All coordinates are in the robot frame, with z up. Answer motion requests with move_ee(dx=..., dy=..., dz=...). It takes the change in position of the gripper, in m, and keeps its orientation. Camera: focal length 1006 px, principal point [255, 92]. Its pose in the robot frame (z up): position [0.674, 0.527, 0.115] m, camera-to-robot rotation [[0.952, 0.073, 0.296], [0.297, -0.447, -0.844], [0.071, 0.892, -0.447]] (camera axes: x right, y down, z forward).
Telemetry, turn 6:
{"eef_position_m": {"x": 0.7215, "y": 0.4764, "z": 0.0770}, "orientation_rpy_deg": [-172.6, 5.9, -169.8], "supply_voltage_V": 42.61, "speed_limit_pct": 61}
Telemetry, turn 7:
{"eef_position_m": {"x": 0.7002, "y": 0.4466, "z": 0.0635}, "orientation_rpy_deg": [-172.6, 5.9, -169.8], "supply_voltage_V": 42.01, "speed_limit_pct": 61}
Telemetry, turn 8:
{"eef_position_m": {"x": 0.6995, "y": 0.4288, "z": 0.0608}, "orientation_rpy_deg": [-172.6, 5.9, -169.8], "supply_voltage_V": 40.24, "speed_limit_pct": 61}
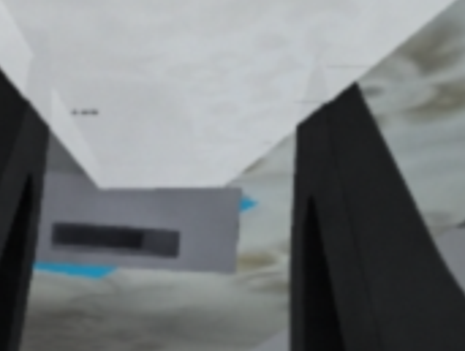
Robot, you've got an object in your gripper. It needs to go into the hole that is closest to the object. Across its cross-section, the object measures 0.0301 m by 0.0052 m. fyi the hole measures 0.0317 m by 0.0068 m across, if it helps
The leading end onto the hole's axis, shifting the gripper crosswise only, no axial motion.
move_ee(dx=-0.0089, dy=-0.0051, dz=0.0148)
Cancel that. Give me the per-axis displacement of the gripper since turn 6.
{"x": -0.0220, "y": -0.0476, "z": -0.0162}
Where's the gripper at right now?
{"x": 0.6995, "y": 0.4288, "z": 0.0608}
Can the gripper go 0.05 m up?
move_ee(dx=0.0000, dy=0.0000, dz=0.0500)
